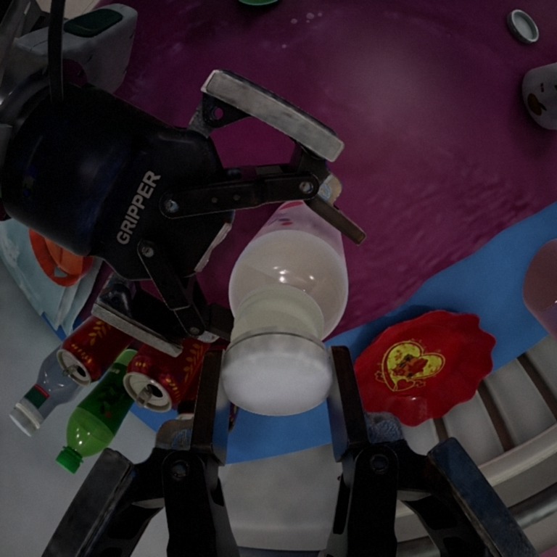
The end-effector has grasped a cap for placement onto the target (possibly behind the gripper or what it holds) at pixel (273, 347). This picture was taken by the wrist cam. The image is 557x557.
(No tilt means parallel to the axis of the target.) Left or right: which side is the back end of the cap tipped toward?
Right
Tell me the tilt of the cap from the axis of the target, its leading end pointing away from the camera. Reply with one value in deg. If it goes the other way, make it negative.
-6
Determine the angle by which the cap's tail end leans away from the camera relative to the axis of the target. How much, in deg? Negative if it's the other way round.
6
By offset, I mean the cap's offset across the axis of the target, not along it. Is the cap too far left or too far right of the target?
right
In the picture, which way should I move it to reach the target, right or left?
left
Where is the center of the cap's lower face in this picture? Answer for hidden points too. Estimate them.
[276, 364]
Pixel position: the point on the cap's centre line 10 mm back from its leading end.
[276, 386]
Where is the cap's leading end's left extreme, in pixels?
[223, 357]
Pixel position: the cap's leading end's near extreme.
[287, 326]
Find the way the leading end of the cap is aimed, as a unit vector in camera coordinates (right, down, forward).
[0.01, -0.54, 0.84]
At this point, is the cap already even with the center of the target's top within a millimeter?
no
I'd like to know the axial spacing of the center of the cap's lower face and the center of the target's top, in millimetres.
9.8 mm
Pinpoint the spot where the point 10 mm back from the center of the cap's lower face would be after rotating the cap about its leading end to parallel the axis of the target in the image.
[272, 383]
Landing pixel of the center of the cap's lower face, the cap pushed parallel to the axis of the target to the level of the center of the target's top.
[280, 347]
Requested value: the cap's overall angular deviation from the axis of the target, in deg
11°
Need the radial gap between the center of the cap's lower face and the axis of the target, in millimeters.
3.0 mm
